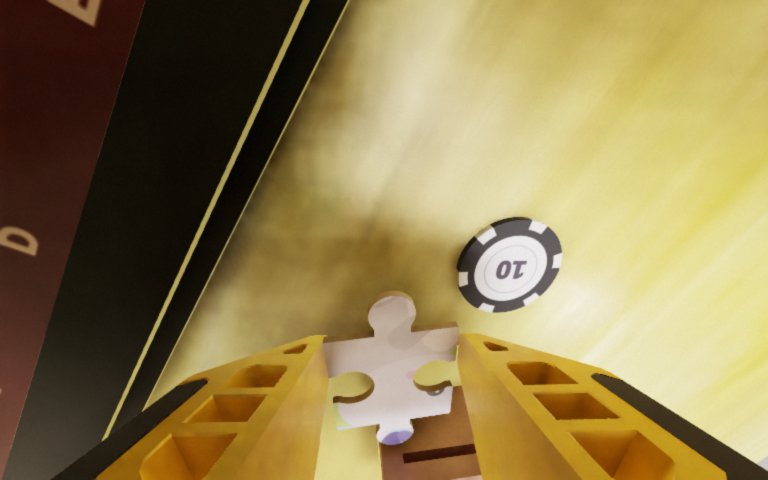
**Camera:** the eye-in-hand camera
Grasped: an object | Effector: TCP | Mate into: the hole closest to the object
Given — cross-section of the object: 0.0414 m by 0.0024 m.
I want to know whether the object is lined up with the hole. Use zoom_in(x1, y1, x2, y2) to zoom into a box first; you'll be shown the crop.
zoom_in(200, 140, 540, 480)
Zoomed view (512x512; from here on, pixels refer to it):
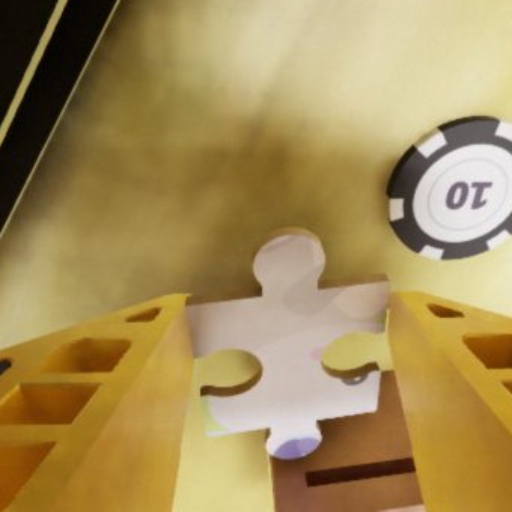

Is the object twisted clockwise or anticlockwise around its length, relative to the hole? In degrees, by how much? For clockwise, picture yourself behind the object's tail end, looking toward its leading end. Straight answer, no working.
anticlockwise, 1°

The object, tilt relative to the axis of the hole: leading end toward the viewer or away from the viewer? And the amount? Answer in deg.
away, 1°

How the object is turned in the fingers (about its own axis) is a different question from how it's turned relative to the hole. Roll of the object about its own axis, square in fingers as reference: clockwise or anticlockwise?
anticlockwise
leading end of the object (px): (293, 453)
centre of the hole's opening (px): (388, 468)
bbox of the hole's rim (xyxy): [304, 449, 471, 487]
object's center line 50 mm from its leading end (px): (289, 311)
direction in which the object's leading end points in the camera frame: [0.03, 0.89, 0.45]
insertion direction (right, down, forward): [0.03, 0.90, 0.43]
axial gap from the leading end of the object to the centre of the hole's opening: 3 mm
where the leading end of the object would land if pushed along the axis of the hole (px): (293, 460)
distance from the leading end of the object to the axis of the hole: 24 mm
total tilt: 1°
